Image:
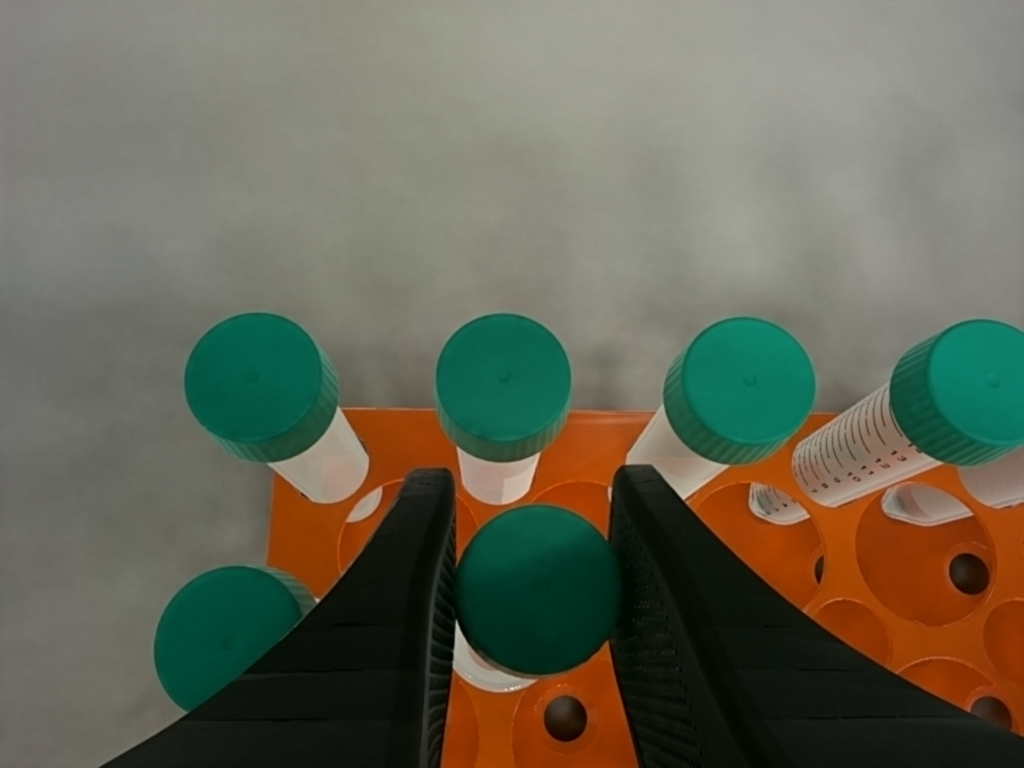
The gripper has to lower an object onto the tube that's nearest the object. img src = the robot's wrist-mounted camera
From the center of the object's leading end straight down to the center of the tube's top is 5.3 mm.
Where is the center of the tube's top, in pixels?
(501, 627)
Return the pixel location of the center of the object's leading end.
(534, 592)
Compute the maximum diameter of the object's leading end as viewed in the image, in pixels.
169 px
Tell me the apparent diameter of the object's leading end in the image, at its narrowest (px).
163 px
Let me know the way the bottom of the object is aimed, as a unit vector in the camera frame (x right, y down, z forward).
[-0.02, 0.29, 0.96]
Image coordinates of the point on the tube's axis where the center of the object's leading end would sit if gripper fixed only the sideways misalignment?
(502, 625)
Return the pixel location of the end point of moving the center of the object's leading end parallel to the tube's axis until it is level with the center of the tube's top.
(532, 595)
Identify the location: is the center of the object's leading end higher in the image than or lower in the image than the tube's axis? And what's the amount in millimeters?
Higher, 4.2 mm
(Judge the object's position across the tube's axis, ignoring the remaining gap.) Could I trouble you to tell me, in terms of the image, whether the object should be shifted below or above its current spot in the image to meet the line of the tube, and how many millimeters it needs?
Below, 4.2 mm
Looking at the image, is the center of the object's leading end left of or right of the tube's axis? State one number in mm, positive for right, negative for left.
4.2
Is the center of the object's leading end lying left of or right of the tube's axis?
Right
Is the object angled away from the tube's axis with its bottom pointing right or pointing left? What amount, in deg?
0°
